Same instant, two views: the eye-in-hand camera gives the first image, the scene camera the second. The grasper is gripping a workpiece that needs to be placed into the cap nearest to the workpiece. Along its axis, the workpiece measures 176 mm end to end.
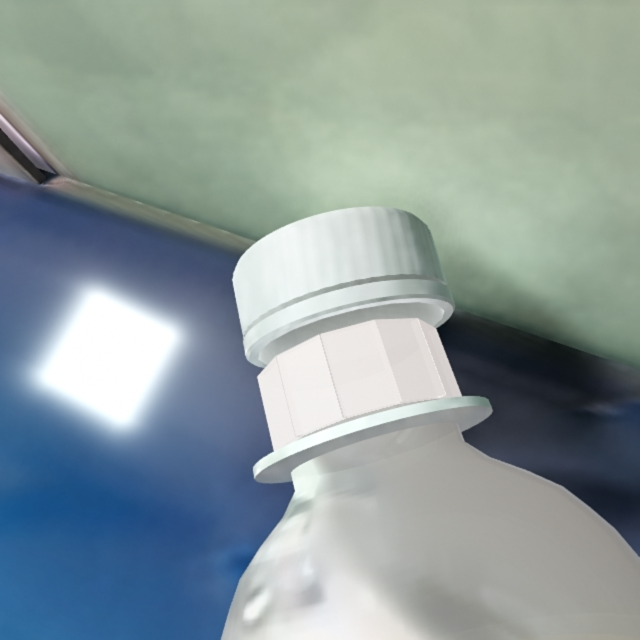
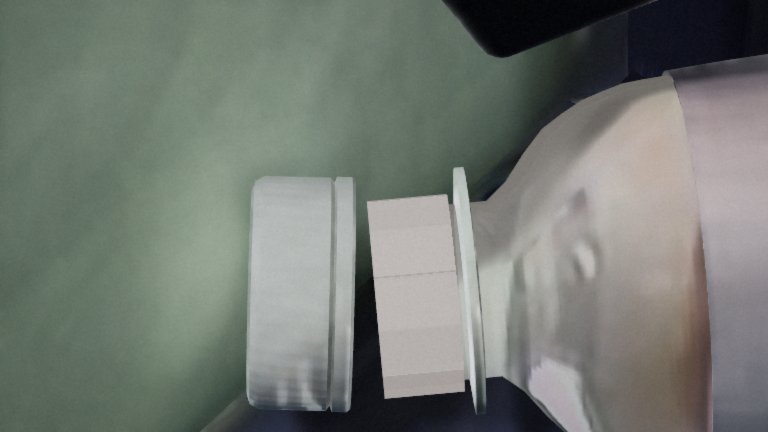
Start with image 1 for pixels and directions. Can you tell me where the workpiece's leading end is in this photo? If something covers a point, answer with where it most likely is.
(347, 360)
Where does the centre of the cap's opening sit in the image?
(351, 338)
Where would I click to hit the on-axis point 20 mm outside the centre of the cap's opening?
(379, 447)
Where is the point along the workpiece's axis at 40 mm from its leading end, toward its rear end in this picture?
(420, 602)
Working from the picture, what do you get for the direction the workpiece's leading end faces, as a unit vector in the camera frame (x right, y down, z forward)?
[-0.26, -0.89, 0.39]
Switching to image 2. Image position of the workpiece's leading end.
(375, 299)
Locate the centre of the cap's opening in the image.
(352, 294)
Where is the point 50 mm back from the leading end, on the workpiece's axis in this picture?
(677, 271)
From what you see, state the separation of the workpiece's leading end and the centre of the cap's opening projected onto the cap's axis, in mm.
3.8 mm
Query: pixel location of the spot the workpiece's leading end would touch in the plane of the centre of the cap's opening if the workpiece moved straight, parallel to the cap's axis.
(352, 298)
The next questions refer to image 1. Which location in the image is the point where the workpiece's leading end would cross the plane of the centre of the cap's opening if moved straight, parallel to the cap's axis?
(342, 340)
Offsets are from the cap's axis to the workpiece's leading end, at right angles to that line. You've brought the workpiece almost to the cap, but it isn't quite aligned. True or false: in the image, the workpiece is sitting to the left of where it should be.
True
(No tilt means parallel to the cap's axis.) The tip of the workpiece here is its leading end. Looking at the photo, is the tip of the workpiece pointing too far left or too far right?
It's pointing too far left.
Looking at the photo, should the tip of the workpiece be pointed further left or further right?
It should be pointed further right.
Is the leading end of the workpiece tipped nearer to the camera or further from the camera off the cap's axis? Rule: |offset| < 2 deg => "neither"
further
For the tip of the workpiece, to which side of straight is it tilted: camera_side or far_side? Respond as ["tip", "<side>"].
["tip", "far_side"]
